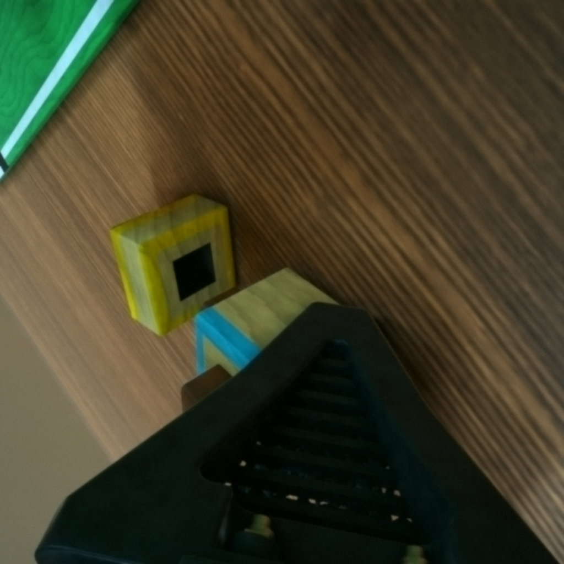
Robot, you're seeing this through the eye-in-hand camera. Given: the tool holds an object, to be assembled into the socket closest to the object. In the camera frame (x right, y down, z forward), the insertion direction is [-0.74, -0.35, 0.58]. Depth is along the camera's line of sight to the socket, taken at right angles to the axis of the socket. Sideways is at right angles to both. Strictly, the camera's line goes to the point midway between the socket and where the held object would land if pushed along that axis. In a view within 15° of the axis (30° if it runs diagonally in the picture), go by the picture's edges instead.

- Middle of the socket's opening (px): (195, 271)
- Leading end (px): (216, 309)
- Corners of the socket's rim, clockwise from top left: (172, 261), (210, 241), (216, 281), (180, 302)
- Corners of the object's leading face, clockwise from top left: (196, 301), (235, 282), (234, 316), (198, 336)
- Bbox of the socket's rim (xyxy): [172, 241, 216, 302]
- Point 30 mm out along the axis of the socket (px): (268, 310)
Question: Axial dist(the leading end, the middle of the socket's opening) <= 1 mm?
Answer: No
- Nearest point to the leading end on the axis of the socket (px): (218, 284)
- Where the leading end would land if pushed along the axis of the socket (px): (194, 296)
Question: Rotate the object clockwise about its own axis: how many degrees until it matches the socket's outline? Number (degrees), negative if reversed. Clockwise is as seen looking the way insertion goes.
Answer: -1
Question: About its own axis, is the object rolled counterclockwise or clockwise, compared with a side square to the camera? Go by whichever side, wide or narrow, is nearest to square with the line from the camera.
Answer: Clockwise
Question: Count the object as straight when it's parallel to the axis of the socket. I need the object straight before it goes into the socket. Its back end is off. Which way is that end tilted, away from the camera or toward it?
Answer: Away from the camera.
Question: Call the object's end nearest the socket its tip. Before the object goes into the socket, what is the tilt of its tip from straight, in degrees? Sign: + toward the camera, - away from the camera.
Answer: +4°
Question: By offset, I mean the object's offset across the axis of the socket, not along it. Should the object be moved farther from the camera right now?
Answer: No
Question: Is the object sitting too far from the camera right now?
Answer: Yes
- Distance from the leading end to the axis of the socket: 8.0 mm
